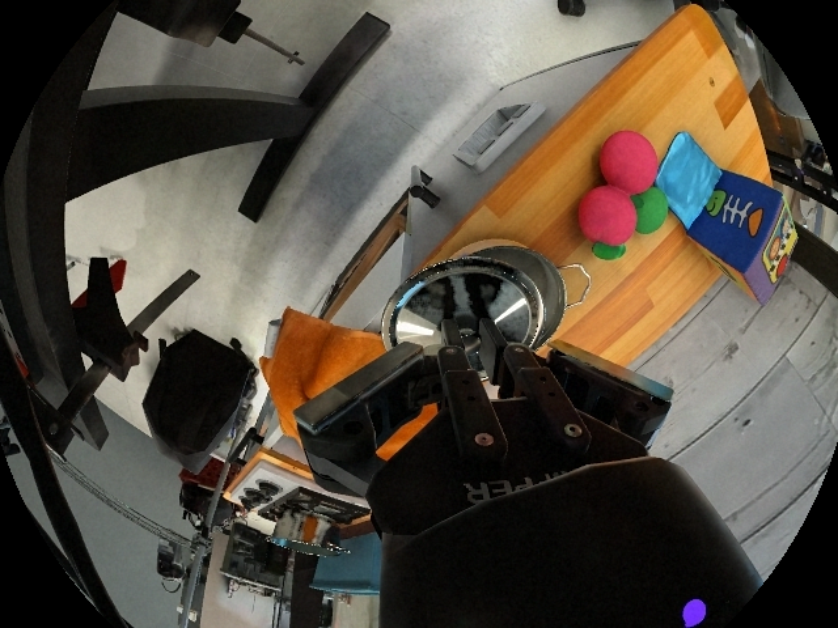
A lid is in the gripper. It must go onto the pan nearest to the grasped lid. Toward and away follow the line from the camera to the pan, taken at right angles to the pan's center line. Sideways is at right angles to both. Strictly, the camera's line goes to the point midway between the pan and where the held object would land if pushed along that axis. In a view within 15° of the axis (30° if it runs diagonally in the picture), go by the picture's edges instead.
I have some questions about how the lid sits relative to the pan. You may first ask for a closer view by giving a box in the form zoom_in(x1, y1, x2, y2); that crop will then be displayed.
zoom_in(250, 60, 680, 490)
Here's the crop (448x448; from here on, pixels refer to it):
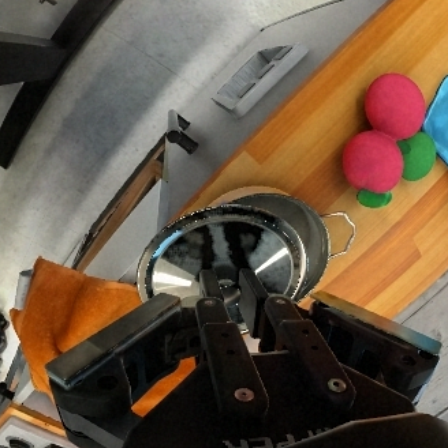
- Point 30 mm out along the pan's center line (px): (272, 295)
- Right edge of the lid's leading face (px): (306, 255)
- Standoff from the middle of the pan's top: 21.7 mm
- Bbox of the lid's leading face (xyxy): [137, 203, 306, 335]
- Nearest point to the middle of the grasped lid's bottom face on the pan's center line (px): (268, 286)
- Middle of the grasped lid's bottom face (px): (224, 281)

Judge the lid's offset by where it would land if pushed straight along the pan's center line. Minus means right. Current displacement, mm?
23.9 mm

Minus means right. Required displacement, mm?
-23.9 mm
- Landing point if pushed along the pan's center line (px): (219, 259)
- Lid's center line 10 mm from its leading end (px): (226, 293)

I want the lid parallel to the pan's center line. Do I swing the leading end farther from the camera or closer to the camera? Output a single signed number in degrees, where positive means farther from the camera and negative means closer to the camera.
+3
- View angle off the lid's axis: 42°

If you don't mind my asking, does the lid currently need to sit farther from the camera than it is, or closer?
farther

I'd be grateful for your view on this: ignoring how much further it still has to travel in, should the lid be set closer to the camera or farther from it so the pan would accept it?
farther
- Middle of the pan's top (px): (260, 265)
